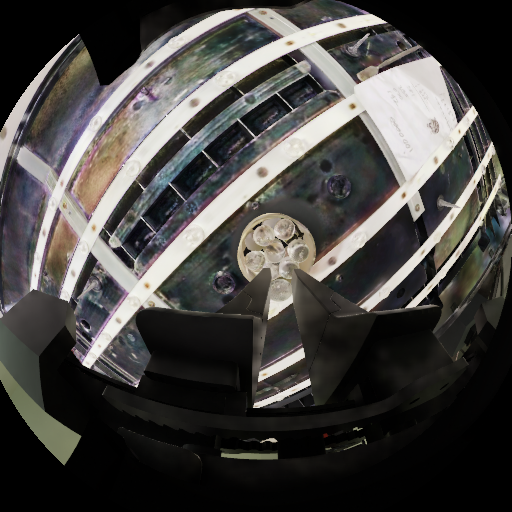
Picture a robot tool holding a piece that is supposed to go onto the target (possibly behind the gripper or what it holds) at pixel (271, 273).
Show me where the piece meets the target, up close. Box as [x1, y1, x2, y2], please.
[230, 220, 330, 320]
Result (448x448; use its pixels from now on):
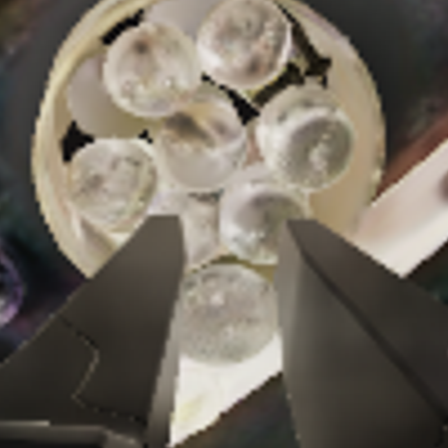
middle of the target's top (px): (184, 238)
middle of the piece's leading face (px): (222, 313)
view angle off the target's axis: 27°
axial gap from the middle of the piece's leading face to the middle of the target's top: 31 mm
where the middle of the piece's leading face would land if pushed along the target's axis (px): (191, 217)

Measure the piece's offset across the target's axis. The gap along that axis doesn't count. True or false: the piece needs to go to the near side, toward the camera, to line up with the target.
False

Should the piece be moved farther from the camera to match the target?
Yes
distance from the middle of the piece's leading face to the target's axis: 4 mm
